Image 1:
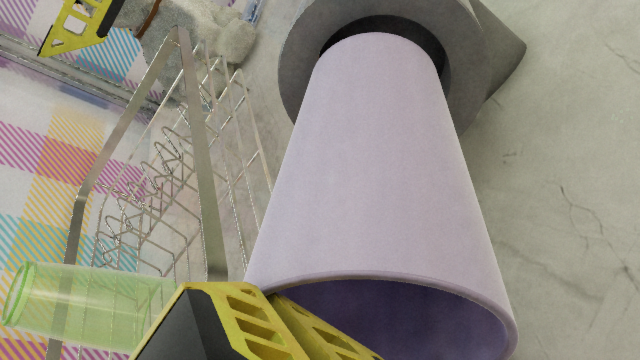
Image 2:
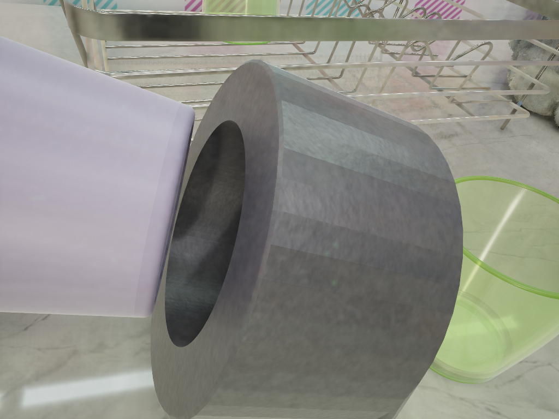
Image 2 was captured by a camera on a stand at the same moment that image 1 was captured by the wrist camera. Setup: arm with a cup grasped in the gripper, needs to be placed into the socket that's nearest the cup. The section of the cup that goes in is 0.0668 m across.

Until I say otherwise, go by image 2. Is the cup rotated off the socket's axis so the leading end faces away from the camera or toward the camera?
Toward
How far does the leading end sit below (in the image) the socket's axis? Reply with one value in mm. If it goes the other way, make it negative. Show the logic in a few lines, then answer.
Leading end at [174, 211], socket at [198, 229]
Gap along the axis ≈ 8.8 mm
Pushed straight in, it lands at [203, 218]
Its miss has a component of 11.9 px up in the image
Scale that way ≈ 3.31 px/mm
Offset = 11.9 / 3.31 = 3.6 mm
Answer: -3.6
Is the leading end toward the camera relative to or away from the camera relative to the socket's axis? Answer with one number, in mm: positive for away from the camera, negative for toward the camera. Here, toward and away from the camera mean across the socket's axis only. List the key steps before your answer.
Image 2: leading end at [174, 211], socket at [198, 229]
Image 1: leading end at [373, 86], socket at [380, 83]
Let g be the gap along the axis, d the offset away from image 2's camera, and s the offset downward in image 2
s ≈ -3.6 mm
In image 2 it looks 7.8 mm out along the axis: 0.97 g + 0.26 d = 7.8
In image 1 it looks 1.3 mm out along the axis: 0.43 g + 0.9 d + 0.04 s = 1.3
Solving: g = 8.7 mm, d = -2.6 mm
Answer: -2.6
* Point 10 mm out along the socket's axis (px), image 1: [380, 92]
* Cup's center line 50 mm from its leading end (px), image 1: [372, 161]
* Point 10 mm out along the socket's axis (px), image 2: [166, 222]
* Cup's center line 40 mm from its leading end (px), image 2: [26, 182]
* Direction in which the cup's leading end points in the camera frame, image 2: [0.96, 0.20, 0.21]
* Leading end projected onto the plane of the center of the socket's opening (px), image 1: [373, 78]
